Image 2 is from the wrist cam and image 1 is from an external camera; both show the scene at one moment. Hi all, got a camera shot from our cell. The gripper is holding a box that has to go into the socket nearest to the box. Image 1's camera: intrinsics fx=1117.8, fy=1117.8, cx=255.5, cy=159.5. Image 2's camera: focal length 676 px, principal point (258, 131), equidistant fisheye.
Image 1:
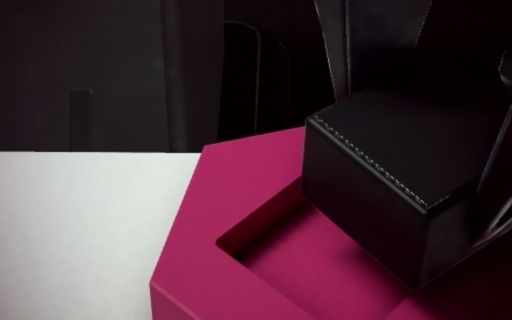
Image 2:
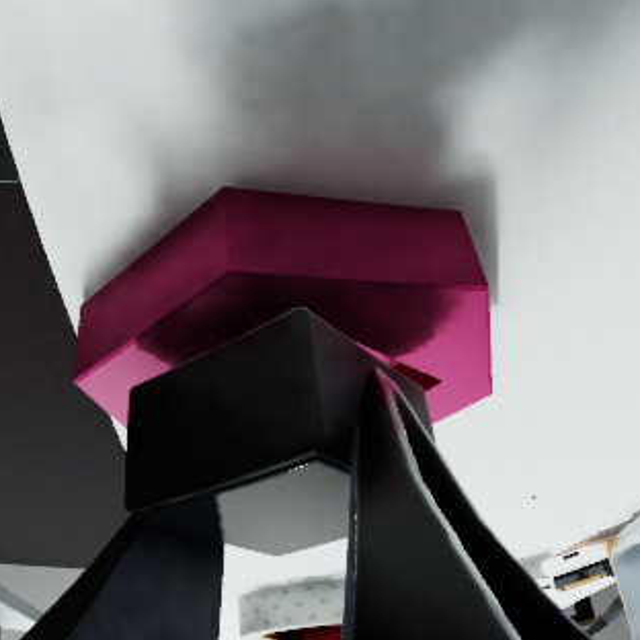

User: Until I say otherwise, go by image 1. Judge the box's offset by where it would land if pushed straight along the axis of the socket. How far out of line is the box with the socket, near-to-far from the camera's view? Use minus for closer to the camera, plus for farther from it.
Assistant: +9.7 mm

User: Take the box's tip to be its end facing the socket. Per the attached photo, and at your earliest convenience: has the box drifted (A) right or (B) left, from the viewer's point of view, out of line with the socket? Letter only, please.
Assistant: A

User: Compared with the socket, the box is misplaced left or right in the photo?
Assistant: Right

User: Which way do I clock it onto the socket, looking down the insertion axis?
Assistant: Counterclockwise

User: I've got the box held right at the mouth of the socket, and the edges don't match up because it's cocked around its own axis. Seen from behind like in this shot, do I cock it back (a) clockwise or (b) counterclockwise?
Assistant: b

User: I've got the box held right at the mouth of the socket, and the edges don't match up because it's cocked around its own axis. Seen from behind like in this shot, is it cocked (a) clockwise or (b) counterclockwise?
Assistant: a
